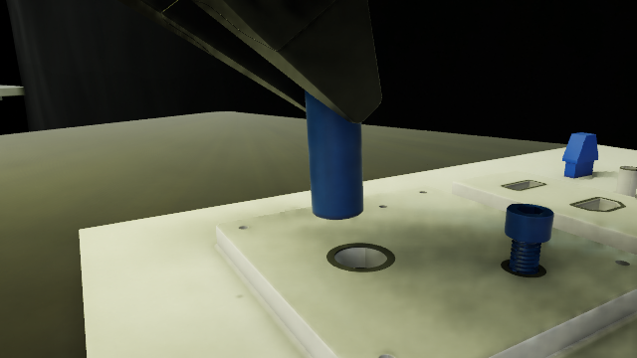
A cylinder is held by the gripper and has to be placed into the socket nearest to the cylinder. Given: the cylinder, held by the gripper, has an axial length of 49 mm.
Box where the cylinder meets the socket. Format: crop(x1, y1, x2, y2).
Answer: crop(200, 110, 440, 350)
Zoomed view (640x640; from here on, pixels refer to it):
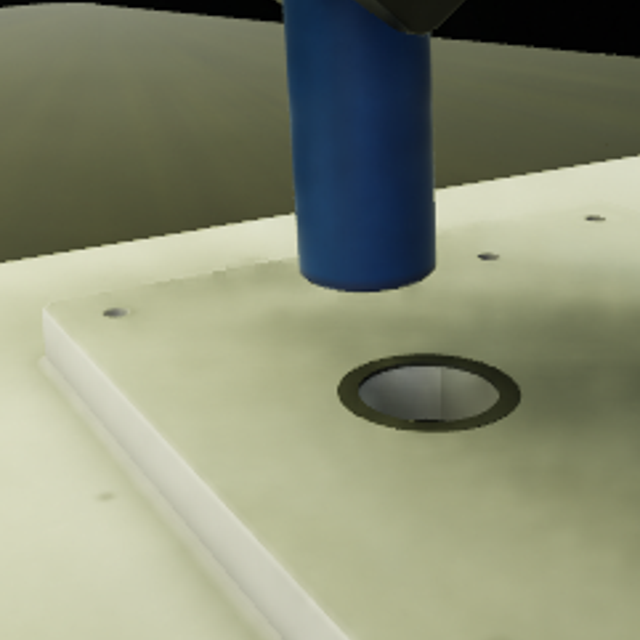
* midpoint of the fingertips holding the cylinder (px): (379, 5)
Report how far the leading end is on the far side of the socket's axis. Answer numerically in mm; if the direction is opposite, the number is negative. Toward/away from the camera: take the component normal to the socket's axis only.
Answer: -2
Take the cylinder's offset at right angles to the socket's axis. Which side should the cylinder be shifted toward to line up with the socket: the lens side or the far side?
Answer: the far side
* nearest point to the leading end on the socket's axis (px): (429, 263)
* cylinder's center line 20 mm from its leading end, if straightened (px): (366, 101)
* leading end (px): (367, 269)
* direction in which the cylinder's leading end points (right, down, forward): [0.05, 0.96, 0.27]
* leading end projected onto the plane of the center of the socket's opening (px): (368, 396)
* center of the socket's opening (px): (428, 390)
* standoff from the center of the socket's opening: 16 mm
